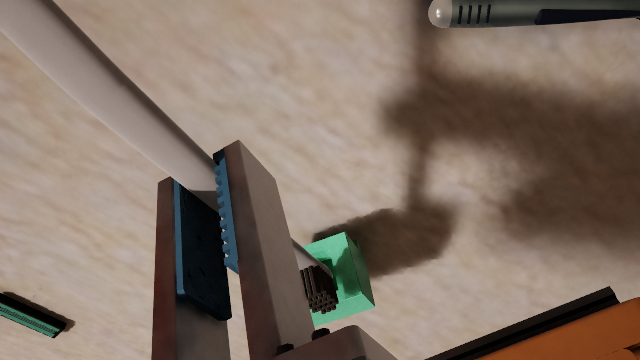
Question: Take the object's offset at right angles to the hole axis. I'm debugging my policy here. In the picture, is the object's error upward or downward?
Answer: Downward
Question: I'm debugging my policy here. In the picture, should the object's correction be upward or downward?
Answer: Upward
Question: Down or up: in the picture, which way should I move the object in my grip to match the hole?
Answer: up
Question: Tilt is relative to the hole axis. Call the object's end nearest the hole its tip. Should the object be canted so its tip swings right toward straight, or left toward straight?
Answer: Left
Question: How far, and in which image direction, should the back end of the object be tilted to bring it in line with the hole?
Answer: 7° to the right
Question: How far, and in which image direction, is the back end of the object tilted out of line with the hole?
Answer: 7° to the left
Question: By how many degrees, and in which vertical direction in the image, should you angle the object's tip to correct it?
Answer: 8° up
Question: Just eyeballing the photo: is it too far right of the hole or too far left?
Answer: It's too far right.
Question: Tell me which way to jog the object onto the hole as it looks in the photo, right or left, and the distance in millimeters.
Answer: Left, 7.0 millimeters
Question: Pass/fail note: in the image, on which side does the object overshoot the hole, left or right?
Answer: Right
